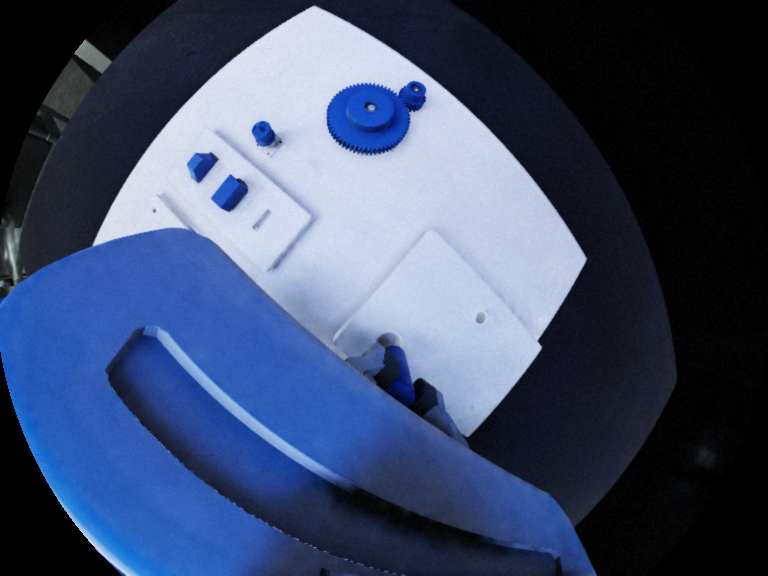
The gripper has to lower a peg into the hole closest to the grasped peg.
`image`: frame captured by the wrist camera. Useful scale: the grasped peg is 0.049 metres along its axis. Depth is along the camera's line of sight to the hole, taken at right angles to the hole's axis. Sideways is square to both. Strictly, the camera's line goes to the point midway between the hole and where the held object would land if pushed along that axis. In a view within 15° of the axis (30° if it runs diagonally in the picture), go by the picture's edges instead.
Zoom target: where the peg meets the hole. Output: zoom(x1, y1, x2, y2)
zoom(340, 320, 440, 420)
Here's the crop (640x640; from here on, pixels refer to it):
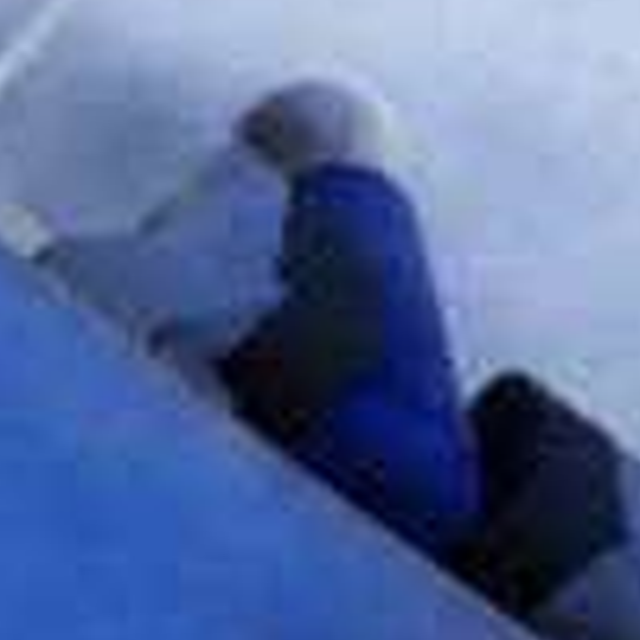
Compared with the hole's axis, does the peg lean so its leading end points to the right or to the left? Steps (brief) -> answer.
Leading end at [338, 235]
30 mm back along its center line: [356, 374]
If it were straight, that would be at [414, 363]
The difference has a component of 55.1 px to the left
At about 12.4 px/mm, that's 55.1 / 12.4 = 4.4 mm
Its back end leans asin(4.4 / 30) = 8° that way, so its leading end points to the right
Answer: Right
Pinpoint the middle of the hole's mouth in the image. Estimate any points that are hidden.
[310, 155]
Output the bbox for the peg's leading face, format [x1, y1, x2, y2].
[258, 160, 419, 308]
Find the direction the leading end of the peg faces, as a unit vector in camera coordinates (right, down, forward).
[-0.02, -0.13, 0.99]
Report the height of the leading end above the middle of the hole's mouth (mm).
21.6
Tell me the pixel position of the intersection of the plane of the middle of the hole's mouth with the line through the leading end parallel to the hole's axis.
[298, 166]
